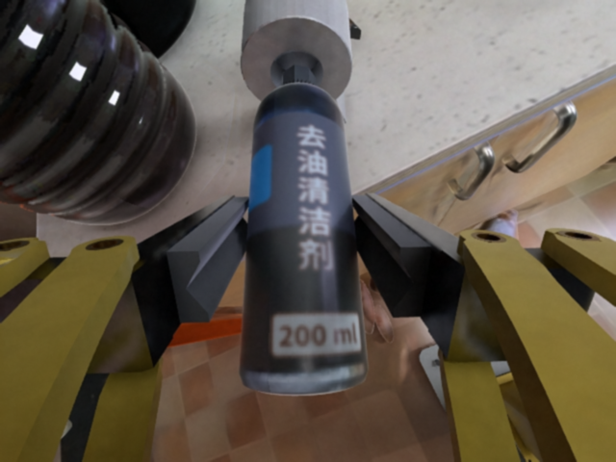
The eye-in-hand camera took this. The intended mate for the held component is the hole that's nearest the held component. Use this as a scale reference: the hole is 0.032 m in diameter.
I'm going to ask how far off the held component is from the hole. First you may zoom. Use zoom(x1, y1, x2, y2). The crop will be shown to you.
zoom(170, 0, 430, 260)
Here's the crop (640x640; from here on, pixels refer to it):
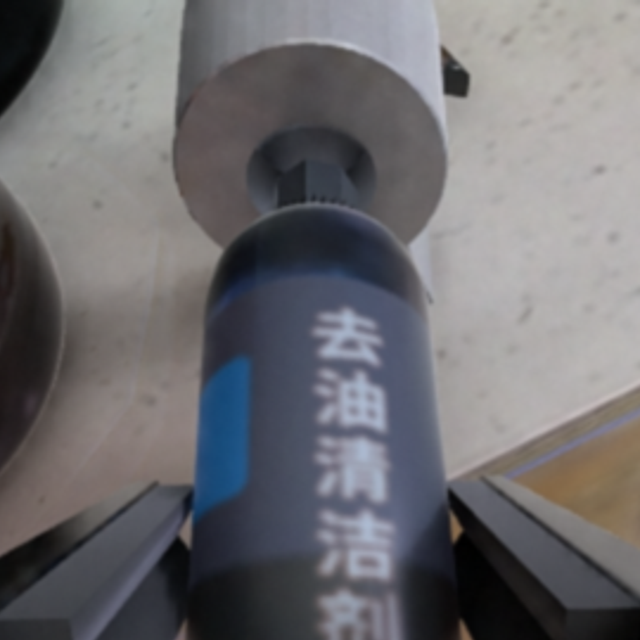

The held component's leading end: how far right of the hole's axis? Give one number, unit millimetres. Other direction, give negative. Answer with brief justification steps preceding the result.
Leading end at (315, 199), hole at (311, 184)
Gap along the axis ≈ 4.8 mm
Pushed straight in, it lands at (315, 183)
Its miss has a component of 3.4 px right
Scale that way ≈ 4.09 px/mm
Offset = 3.4 / 4.09 = 0.8 mm
=> 0.8

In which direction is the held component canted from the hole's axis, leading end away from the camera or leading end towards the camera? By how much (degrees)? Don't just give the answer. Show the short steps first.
Leading end at (315, 199)
50 mm back along its center line: (318, 370)
If it were straight, that would be at (316, 380)
The difference has a component of 9.4 px towards the camera
At about 2.6 px/mm, that's 9.4 / 2.6 = 3.6 mm
Its back end leans asin(3.6 / 50) = 4° that way, so its leading end points away from the camera
=> 4 degrees away

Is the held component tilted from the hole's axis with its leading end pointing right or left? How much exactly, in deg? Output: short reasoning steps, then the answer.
Leading end at (315, 199)
50 mm back along its center line: (318, 370)
If it were straight, that would be at (316, 380)
The difference has a component of 1.9 px right
At about 4.58 px/mm, that's 1.9 / 4.58 = 0.4 mm
Its back end leans asin(0.4 / 50) = 0° that way
=> 0 degrees
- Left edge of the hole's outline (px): (246, 183)
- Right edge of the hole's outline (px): (376, 185)
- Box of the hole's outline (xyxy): [246, 122, 376, 234]
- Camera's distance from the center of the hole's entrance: 18.3 cm
